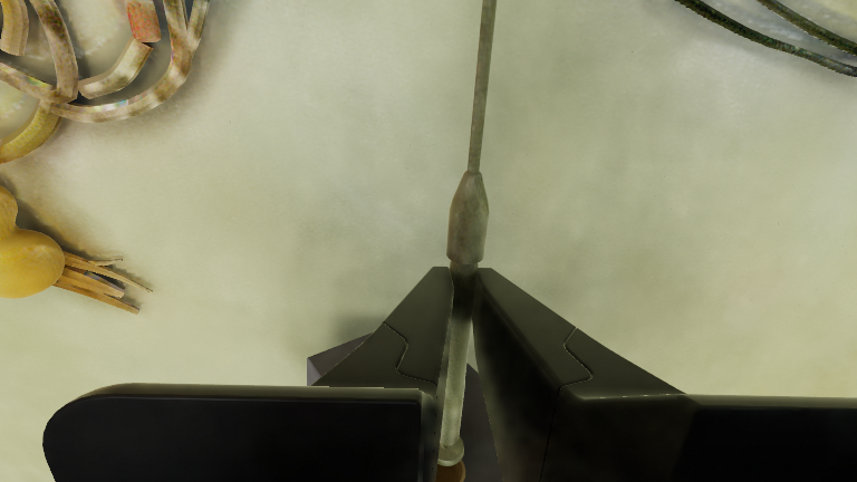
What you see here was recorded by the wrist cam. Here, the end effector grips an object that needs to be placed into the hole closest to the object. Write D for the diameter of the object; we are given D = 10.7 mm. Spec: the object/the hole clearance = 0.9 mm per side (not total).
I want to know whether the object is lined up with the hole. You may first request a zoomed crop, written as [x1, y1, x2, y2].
[340, 292, 530, 482]
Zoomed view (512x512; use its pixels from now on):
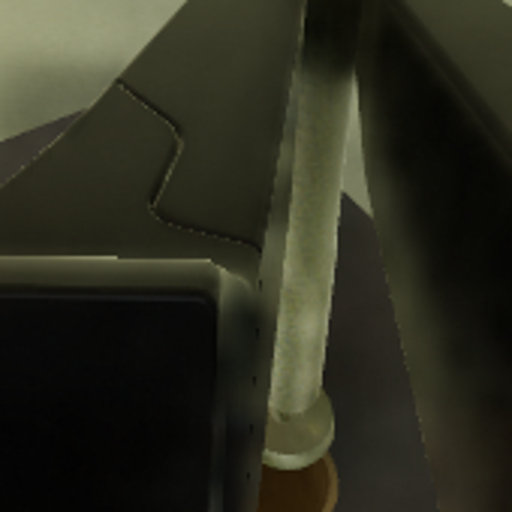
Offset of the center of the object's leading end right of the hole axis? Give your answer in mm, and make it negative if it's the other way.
0.2
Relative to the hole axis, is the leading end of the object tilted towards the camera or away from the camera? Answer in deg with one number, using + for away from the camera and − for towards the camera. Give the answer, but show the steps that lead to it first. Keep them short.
If it were straight, the object would be seen about 37° from end-on
It's seen about 35° from end-on
Its back end leans 37 - 35 = 2° towards the camera, so its leading end points away from the camera
So: 2
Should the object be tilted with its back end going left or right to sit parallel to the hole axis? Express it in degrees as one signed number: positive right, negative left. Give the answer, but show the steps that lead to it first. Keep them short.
Leading end at x=284, y=434
50 mm back along its center line: x=318, y=87
If it were straight, that would be at x=364, y=82
The difference has a component of 44.2 px left
At about 11.16 px/mm, that's 44.2 / 11.16 = 4.0 mm
Its back end leans asin(4.0 / 50) = 5° that way, so its leading end points right
So: 5
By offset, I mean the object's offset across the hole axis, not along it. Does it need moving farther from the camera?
No.
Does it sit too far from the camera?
Yes.
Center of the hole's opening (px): x=272, y=476
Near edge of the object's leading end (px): x=274, y=476
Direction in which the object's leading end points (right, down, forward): [-0.04, 0.86, 0.51]
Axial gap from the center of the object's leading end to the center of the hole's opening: 1.2 mm
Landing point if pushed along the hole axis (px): x=282, y=441
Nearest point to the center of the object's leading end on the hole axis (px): x=274, y=469
